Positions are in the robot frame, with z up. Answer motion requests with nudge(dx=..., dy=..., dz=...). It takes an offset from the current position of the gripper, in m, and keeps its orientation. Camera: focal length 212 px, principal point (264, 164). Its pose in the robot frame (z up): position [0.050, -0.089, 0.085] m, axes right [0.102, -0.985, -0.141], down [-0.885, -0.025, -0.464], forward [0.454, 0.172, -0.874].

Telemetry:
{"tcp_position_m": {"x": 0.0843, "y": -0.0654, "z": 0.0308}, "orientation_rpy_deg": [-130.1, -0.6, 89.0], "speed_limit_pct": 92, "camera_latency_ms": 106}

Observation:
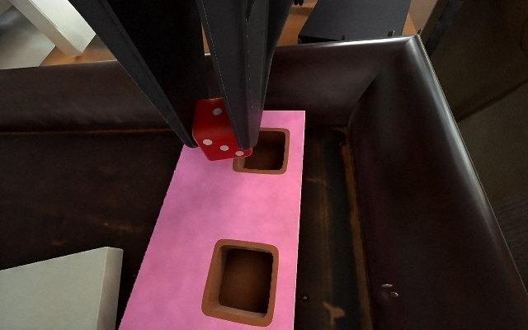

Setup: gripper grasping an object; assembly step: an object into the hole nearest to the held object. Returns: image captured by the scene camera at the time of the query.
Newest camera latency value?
106 ms
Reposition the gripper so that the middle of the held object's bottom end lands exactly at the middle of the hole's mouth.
nudge(dx=0.0040, dy=-0.0087, dz=-0.0100)
